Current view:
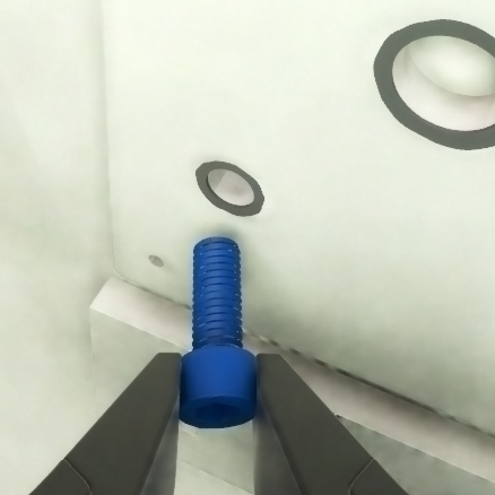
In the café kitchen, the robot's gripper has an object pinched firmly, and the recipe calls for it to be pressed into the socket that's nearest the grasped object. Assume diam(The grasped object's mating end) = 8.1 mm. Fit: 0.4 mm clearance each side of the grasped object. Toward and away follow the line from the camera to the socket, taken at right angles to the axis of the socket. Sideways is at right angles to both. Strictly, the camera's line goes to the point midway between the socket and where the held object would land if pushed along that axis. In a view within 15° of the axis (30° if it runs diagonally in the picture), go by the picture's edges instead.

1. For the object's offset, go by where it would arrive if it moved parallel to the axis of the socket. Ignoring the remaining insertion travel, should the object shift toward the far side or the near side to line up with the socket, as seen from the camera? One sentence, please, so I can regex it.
It should shift toward the near side.
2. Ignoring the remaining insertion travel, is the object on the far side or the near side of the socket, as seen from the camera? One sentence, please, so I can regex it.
It is on the far side.
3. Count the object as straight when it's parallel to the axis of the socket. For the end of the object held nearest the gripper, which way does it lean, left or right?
right
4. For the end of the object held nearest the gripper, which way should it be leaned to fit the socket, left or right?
left
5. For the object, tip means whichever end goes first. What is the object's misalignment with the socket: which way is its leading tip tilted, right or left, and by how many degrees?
Left, 27 degrees
